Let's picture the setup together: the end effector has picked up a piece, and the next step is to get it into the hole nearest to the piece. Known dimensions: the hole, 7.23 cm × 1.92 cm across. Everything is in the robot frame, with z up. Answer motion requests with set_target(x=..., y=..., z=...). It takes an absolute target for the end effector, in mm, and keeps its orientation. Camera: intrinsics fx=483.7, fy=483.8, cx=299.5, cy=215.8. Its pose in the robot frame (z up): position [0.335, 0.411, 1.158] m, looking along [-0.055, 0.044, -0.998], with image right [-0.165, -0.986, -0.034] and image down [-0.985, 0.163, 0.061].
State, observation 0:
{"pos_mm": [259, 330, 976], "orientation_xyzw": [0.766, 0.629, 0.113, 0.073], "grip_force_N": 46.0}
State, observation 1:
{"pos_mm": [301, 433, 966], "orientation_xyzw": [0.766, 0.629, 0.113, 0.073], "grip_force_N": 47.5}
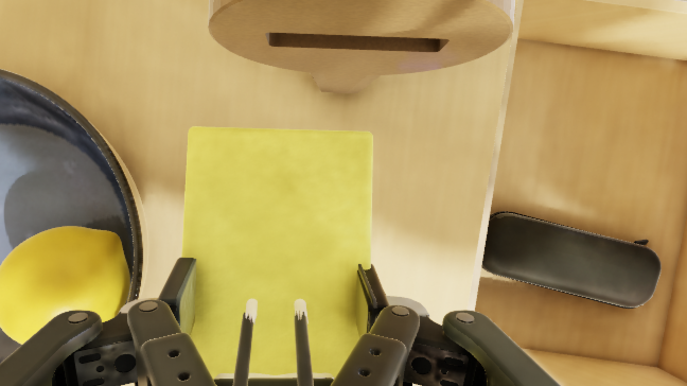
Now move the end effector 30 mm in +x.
set_target(x=331, y=433, z=966)

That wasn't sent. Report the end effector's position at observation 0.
[259, 330, 976]
